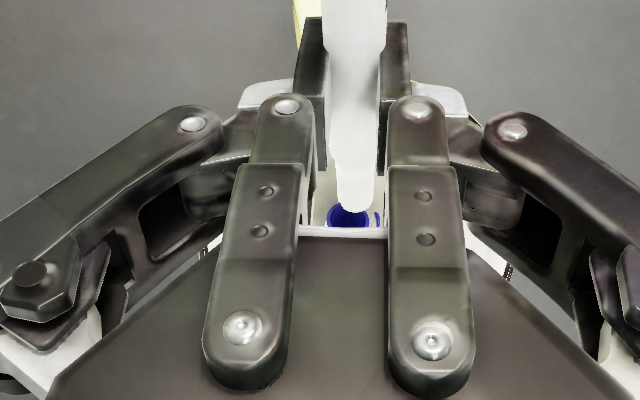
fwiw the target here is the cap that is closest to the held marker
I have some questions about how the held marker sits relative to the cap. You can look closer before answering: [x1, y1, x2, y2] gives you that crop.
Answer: [260, 140, 400, 280]
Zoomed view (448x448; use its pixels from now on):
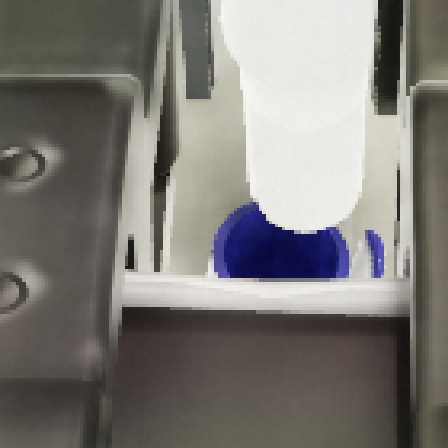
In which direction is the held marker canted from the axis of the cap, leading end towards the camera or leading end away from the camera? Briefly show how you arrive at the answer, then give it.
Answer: If it were straight, the held marker would be seen about 32° from end-on
It's seen about 30° from end-on
Its back end leans 32 - 30 = 2° towards the camera, so its leading end points away from the camera
Answer: Away
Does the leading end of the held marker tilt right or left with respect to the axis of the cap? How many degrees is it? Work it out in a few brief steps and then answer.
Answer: Leading end at (305, 182)
30 mm back along its center line: (304, 21)
If it were straight, that would be at (348, 18)
The difference has a component of 42.3 px left
At about 10.77 px/mm, that's 42.3 / 10.77 = 3.9 mm
Its back end leans asin(3.9 / 30) = 7° that way, so its leading end points right
Answer: Right, 7 degrees
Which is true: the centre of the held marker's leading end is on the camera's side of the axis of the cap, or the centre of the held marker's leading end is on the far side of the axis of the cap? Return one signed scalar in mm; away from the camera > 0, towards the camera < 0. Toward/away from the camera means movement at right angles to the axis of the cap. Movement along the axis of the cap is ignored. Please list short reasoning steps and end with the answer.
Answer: Leading end at (305, 182), cap at (281, 256)
Gap along the axis ≈ 19.7 mm
Pushed straight in, it lands at (281, 271)
Its miss has a component of 14.1 px towards the camera
Scale that way ≈ 7.67 px/mm
Offset = 14.1 / 7.67 = 1.8 mm
Answer: -1.8
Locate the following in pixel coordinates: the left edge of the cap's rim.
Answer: (224, 241)
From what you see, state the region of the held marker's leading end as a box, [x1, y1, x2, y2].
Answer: [249, 134, 361, 231]
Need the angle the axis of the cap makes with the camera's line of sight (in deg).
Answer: 30 degrees
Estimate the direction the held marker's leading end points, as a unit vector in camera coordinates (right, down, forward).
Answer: [0.05, 0.50, 0.87]
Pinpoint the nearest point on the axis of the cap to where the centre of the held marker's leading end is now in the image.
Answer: (304, 167)
